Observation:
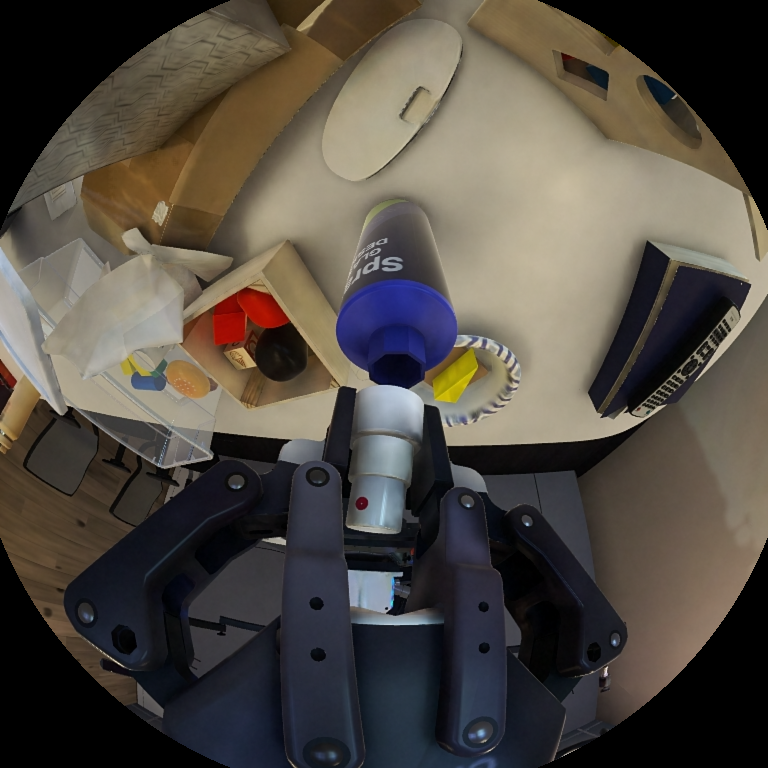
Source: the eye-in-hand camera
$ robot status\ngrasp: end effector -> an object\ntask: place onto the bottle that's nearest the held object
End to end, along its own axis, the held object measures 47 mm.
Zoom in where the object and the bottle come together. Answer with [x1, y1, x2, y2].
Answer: [220, 280, 510, 570]
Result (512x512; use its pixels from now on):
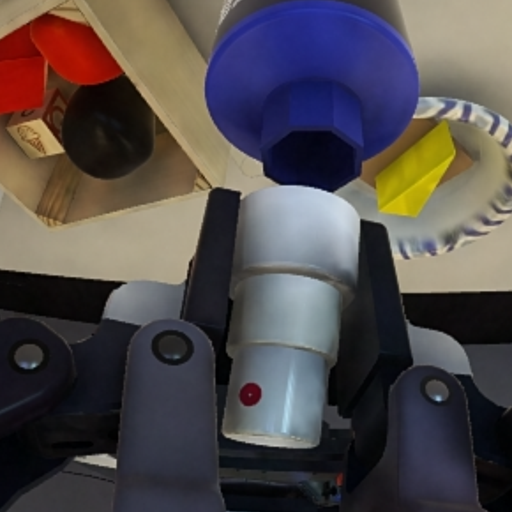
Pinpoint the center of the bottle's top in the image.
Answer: [312, 162]
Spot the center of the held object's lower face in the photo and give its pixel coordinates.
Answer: [297, 220]
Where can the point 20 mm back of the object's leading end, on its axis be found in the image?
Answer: [288, 307]
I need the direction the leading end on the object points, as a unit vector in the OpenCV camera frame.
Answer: [0.10, -0.81, 0.58]
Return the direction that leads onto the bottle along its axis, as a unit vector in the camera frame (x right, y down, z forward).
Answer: [0.03, -0.76, 0.65]
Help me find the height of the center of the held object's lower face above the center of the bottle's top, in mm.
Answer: 7
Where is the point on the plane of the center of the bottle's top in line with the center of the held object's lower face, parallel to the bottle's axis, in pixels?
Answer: [297, 196]
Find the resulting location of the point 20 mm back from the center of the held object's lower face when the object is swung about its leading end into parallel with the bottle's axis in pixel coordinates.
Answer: [294, 303]
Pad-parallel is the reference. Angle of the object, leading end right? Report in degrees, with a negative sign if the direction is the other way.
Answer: 0
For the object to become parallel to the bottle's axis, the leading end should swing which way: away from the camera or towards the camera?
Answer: Away
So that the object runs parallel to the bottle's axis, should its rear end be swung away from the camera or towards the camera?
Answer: Towards
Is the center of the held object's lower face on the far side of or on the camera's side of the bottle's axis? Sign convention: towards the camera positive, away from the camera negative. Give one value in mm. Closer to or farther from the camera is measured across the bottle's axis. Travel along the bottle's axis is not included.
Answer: -11
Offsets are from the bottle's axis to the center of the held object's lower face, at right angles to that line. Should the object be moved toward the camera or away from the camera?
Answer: toward the camera
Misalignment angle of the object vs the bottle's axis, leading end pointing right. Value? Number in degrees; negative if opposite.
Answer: +4
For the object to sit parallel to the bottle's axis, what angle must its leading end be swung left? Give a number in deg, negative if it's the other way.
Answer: +4
